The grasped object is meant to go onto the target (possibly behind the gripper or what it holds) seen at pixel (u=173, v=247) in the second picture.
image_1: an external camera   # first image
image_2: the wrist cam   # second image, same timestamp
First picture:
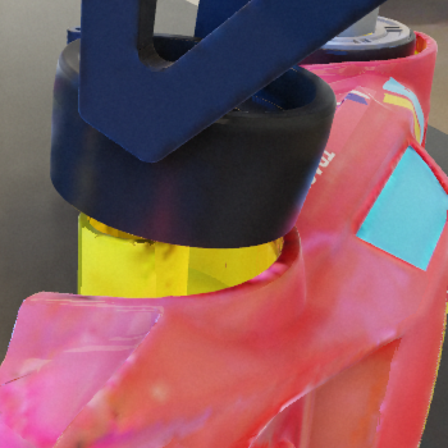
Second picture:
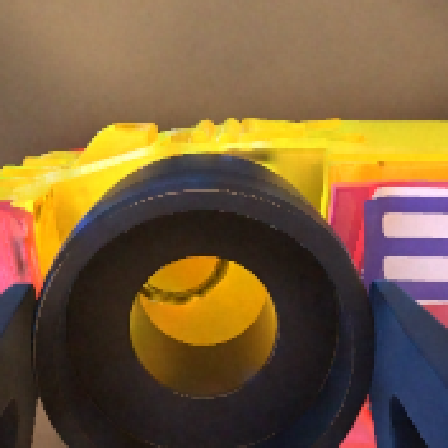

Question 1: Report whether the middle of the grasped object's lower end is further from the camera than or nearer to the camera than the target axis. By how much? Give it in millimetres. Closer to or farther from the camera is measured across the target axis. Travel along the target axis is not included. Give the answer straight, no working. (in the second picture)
Further, 2.9 mm

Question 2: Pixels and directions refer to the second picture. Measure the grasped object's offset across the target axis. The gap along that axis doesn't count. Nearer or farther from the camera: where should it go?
nearer

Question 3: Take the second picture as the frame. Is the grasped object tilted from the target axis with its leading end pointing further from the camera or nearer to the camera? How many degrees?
Nearer, 6°

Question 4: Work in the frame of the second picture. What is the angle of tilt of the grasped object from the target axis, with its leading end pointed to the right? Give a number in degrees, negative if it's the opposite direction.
-6

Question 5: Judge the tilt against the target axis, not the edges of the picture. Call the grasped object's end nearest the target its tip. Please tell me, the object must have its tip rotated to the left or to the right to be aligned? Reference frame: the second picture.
To the right.

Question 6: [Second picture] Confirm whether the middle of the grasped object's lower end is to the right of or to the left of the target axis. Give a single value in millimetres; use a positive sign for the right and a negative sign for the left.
6.5

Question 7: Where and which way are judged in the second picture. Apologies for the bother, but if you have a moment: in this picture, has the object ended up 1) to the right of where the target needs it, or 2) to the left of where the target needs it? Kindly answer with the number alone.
1
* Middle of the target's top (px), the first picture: (134, 217)
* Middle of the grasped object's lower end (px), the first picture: (170, 190)
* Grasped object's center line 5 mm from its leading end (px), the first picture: (175, 164)
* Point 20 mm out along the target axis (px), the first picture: (137, 113)
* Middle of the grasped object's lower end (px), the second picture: (203, 282)
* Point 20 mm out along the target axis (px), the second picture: (159, 282)
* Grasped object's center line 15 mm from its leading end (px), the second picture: (203, 326)
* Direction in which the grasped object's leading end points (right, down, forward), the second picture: [-0.01, -0.15, 0.99]
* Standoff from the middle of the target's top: 4.3 mm
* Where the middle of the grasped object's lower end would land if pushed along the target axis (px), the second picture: (204, 275)
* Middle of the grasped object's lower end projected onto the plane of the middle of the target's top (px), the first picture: (169, 211)

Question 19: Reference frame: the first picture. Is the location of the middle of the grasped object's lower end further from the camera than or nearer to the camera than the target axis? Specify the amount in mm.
Further, 3.2 mm

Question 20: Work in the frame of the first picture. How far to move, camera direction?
3.2 mm toward the camera.
